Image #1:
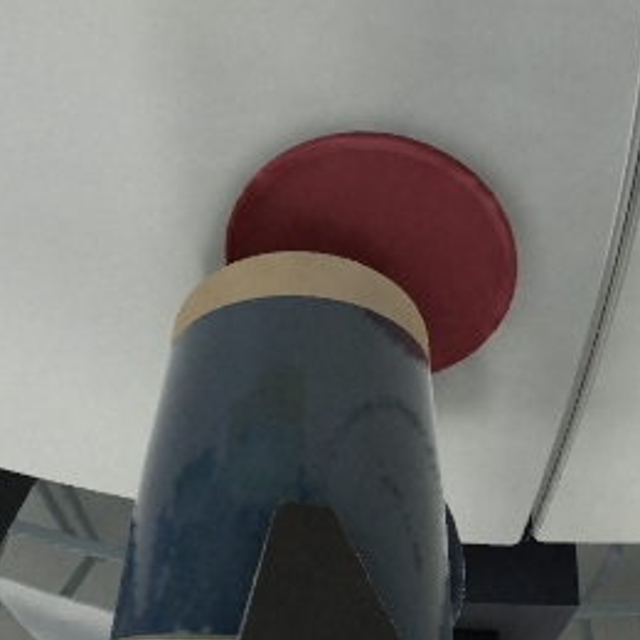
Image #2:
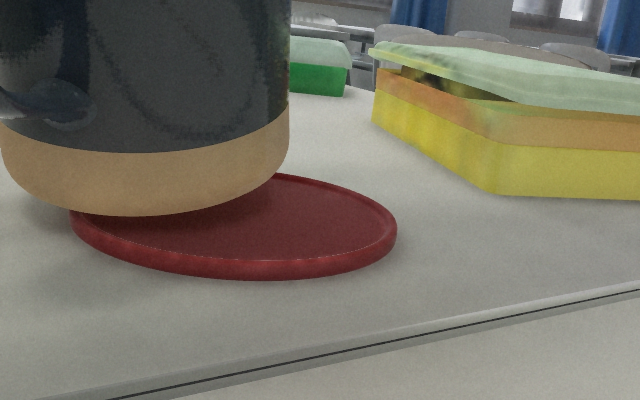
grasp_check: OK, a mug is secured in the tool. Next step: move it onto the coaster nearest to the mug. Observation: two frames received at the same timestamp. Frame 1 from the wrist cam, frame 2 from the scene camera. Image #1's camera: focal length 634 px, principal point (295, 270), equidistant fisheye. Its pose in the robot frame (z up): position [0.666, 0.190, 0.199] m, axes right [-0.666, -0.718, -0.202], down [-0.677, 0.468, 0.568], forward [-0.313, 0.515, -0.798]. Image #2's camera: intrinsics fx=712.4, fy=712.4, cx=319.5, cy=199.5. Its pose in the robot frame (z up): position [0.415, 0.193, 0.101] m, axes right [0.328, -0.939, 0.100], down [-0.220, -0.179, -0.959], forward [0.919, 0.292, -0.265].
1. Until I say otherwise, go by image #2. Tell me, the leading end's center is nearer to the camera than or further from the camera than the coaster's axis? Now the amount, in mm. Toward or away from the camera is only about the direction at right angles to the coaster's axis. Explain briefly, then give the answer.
Image #2: leading end at (152, 158), coaster at (238, 204)
Image #1: leading end at (300, 336), coaster at (367, 275)
Let g be the gap along the axis, d the offset away from image #2's camera, and s the offset to the right in image #2
s ≈ -24.6 mm
In image #2 it looks 11.6 mm out along the axis: 0.96 g + 0.28 d + 0.02 s = 11.6
In image #1 it looks -16.8 mm across the axis (right is positive): -0.97 d + 0.24 s = -16.8
Solving: g = 9.3 mm, d = 11.2 mm
So: further, 11.2 mm
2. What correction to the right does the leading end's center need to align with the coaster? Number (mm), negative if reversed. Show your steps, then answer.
Leading end at (152, 158), coaster at (238, 204)
Gap along the axis ≈ 9.3 mm
Pushed straight on, it lands at (151, 189)
Its miss has a component of 87.4 px to the left
Scale that way ≈ 3.55 px/mm
Offset = 87.4 / 3.55 = 24.6 mm
So: 24.6
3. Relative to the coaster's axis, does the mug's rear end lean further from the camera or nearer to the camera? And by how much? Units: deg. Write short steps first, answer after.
If it were straight, the mug would be seen about 77° from end-on
It's seen about 66° from end-on
Its rear end leans 77 - 66 = 11° nearer to the camera, so its leading end points further from the camera
So: nearer, 11°
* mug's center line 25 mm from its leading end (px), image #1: (296, 403)
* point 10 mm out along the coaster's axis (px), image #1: (363, 295)
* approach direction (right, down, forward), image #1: [0.20, -0.57, 0.80]
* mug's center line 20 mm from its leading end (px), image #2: (147, 91)
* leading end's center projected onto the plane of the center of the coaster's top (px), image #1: (306, 318)
